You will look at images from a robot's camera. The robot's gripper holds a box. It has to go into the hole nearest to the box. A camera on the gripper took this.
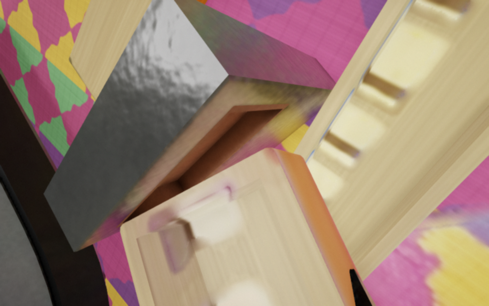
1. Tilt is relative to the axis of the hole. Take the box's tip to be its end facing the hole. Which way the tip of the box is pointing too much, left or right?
It points too much to the right.

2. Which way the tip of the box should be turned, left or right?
It should be turned to the left.

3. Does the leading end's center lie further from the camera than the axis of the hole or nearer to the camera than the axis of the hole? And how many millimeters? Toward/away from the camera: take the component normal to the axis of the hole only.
nearer, 3.4 mm

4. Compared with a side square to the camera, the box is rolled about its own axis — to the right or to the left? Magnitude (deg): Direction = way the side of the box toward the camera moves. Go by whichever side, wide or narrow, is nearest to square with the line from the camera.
left, 31 degrees

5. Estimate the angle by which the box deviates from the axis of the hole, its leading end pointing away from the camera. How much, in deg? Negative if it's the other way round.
3

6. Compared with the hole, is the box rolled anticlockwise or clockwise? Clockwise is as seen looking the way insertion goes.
clockwise

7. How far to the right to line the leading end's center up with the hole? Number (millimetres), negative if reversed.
1.0

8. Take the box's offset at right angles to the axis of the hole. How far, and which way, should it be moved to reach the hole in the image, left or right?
1.0 mm right

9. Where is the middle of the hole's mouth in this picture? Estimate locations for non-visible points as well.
[201, 166]

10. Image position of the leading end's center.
[212, 188]

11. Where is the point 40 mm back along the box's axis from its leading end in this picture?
[247, 282]

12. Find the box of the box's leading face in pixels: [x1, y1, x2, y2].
[118, 144, 300, 225]

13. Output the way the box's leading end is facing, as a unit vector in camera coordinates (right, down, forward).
[-0.37, -0.89, 0.25]

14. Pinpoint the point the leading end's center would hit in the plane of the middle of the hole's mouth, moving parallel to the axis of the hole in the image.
[198, 166]

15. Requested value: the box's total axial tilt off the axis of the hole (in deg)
13 degrees
